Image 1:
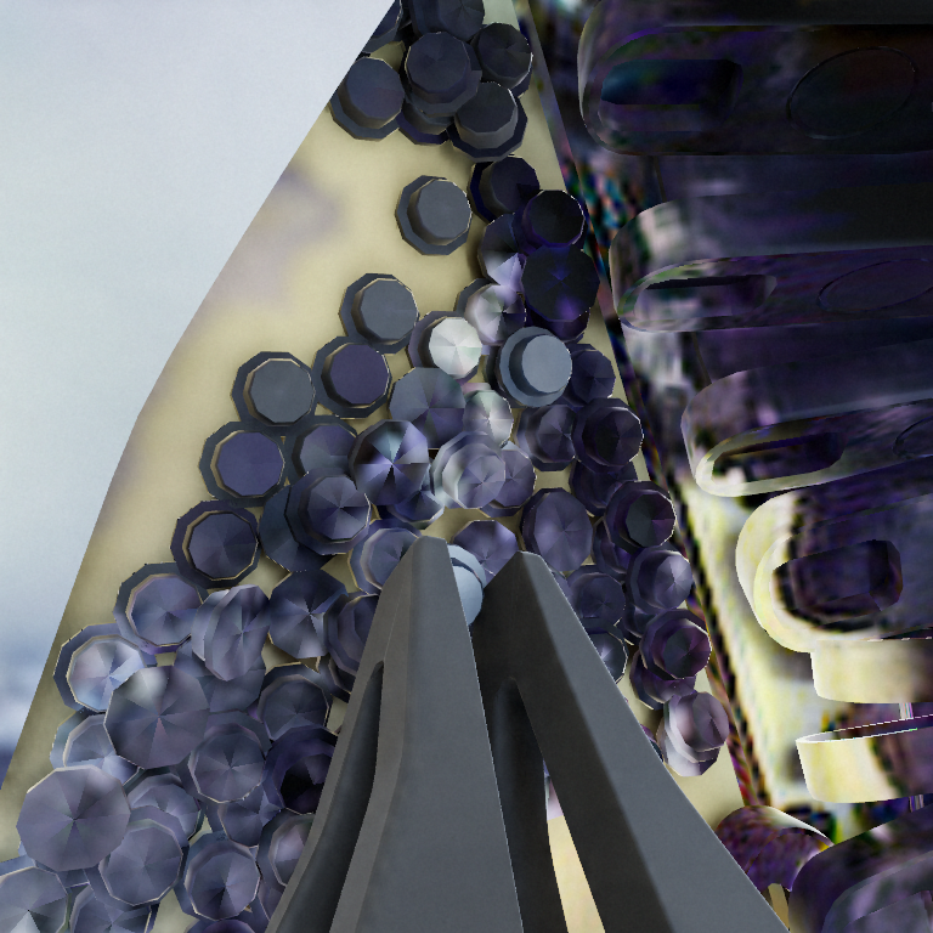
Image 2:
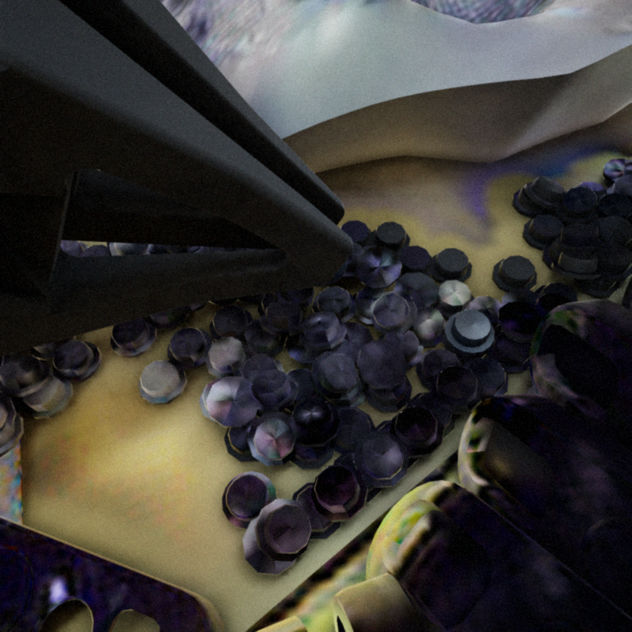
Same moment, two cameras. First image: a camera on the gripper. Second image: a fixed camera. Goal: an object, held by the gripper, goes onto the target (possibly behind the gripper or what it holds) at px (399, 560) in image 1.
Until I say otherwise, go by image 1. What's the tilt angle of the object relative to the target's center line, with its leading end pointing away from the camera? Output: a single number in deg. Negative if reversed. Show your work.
Leading end at x=438, y=589
10 mm back along its center line: x=461, y=611
If it were straight, that would be at x=470, y=597
The difference has a component of 5.0 px nearer to the camera
At about 7.14 px/mm, that's 5.0 / 7.14 = 0.7 mm
Its rear end leans asin(0.7 / 10) = 4° that way, so its leading end points further from the camera
Answer: 4
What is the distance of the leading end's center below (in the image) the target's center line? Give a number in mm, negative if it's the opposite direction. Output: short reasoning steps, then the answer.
Leading end at x=438, y=589, target at x=399, y=560
Gap along the axis ≈ 15.7 mm
Pushed straight on, it lands at x=396, y=578
Its miss has a component of 18.0 px toward the bottom of the picture
Scale that way ≈ 6.65 px/mm
Offset = 18.0 / 6.65 = 2.7 mm
Answer: 2.7
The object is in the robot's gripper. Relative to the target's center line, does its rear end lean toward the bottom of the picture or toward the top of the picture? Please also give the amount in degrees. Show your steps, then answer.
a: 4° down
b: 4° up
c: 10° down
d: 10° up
Leading end at x=438, y=589
10 mm back along its center line: x=461, y=611
If it were straight, that would be at x=470, y=597
The difference has a component of 14.9 px toward the bottom of the picture
At about 8.06 px/mm, that's 14.9 / 8.06 = 1.8 mm
Its rear end leans asin(1.8 / 10) = 10° that way, so its leading end points toward the top of the picture
Answer: c
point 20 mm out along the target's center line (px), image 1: x=454, y=572
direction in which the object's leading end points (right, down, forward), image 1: [-0.32, -0.14, 0.94]
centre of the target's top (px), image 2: x=334, y=298
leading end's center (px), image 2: x=322, y=267
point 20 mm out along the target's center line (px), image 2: x=332, y=254
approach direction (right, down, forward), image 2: [0.05, 0.53, 0.85]
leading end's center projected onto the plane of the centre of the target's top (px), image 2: x=324, y=300
